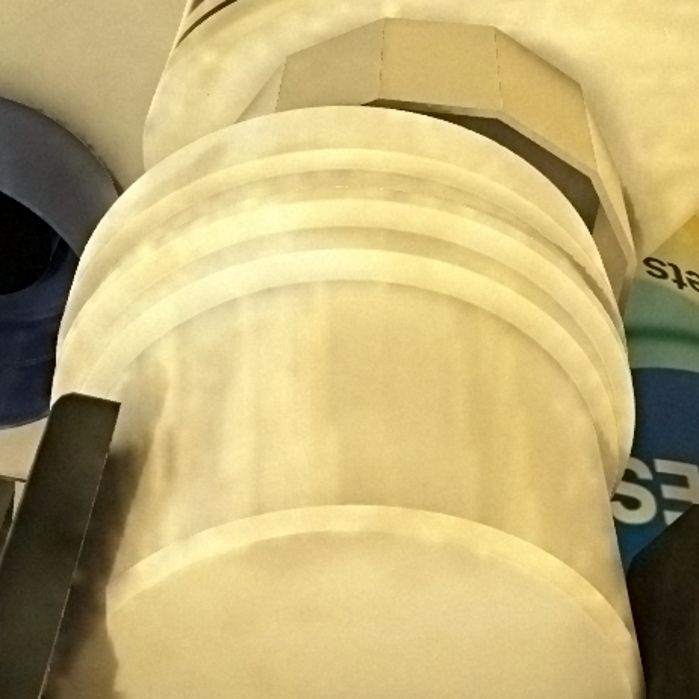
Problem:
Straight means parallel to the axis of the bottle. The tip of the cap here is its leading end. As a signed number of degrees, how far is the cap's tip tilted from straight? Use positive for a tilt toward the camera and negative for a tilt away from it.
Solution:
-3°

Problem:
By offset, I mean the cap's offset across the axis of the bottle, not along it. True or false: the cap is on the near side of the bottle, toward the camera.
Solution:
True

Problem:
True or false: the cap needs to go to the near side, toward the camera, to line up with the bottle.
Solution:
False

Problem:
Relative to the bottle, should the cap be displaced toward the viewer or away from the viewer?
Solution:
Away from the viewer

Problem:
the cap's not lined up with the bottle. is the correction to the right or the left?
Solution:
to the right

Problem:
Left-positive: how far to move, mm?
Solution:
-11 mm

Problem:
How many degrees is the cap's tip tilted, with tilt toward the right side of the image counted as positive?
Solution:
-4°
